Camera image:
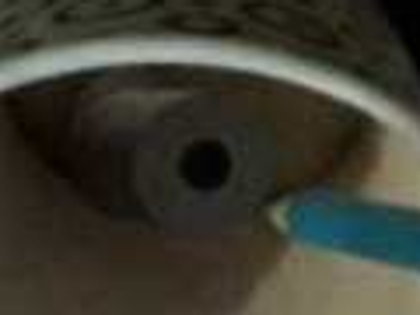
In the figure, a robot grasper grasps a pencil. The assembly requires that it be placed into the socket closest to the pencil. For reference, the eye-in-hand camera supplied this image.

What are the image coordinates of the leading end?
(268, 209)

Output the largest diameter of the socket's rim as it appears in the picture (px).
52

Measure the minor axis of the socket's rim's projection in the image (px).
50

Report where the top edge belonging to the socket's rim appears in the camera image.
(210, 139)

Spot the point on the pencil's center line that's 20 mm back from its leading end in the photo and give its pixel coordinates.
(328, 221)

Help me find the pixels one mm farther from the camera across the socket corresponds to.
6.7

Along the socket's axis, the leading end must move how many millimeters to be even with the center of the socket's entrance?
32.8 mm

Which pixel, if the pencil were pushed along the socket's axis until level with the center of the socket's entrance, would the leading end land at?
(183, 195)

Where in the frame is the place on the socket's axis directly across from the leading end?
(293, 175)

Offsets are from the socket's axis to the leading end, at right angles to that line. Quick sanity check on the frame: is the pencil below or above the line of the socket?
Below

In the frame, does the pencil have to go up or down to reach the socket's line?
It has to go up in the frame.

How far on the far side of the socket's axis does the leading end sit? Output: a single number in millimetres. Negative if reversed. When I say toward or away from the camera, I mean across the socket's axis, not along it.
-2.5

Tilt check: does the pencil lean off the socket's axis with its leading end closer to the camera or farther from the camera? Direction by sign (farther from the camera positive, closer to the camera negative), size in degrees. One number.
0.6

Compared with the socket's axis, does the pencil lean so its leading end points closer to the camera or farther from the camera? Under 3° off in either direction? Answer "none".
none

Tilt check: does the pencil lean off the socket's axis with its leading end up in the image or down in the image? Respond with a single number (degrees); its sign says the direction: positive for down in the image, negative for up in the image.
-0.8
